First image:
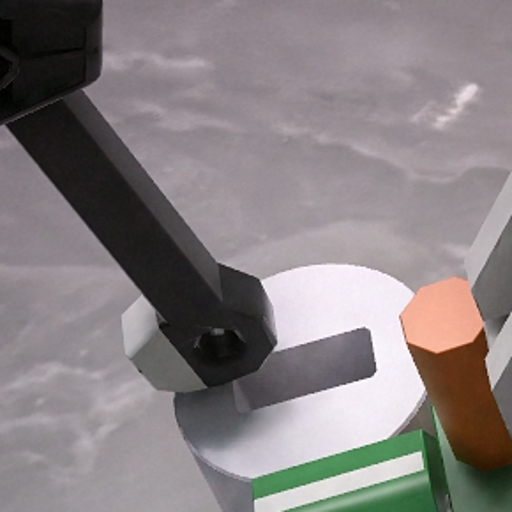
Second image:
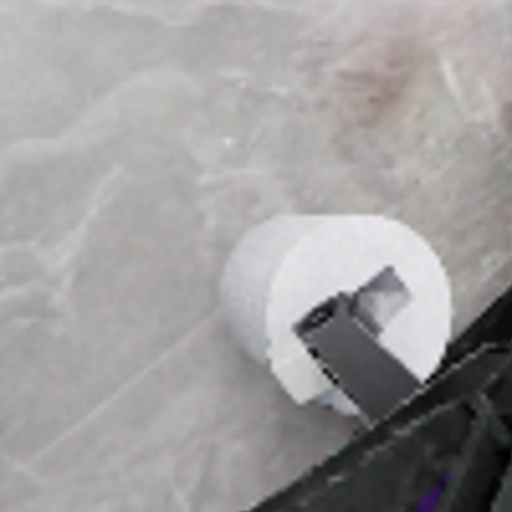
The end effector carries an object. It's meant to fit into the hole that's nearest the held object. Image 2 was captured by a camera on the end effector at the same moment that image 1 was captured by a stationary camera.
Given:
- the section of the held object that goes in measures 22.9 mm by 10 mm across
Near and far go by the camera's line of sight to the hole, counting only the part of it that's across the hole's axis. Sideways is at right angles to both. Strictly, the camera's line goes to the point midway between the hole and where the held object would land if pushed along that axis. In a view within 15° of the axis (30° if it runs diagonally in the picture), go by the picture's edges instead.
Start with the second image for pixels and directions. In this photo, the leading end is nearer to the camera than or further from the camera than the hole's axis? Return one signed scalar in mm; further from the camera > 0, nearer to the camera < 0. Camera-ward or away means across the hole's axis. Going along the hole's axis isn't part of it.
-9.8
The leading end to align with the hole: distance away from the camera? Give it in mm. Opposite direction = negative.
9.8
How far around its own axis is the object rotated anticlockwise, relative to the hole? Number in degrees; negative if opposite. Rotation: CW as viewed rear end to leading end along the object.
0
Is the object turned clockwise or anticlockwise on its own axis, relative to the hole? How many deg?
0°
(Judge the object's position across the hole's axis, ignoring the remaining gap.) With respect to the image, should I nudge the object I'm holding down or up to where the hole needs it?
up
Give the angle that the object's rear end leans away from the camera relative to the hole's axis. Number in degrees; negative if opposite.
-5
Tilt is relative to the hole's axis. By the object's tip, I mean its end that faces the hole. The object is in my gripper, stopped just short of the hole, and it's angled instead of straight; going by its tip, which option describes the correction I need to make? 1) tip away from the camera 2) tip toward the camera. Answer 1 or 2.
2
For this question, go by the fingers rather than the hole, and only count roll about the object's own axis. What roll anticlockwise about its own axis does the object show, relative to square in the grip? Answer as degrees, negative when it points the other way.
-1
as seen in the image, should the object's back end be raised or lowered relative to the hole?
it should be raised.
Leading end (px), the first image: (229, 361)
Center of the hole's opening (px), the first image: (303, 369)
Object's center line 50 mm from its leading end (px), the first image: (82, 177)
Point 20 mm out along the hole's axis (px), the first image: (267, 293)
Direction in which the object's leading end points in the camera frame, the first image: [0.43, 0.54, 0.72]
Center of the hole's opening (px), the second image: (364, 313)
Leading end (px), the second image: (316, 332)
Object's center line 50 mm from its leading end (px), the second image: (382, 412)
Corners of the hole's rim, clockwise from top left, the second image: (310, 329), (389, 262), (415, 298), (338, 366)
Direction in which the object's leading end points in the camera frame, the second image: [-0.16, -0.08, 0.98]
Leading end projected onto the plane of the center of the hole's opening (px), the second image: (313, 331)
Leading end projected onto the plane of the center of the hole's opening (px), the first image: (232, 367)
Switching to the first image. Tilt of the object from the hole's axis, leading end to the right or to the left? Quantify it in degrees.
Right, 9°
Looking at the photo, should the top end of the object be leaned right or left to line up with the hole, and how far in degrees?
Right, 9°
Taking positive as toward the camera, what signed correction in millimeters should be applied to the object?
+7.1 mm
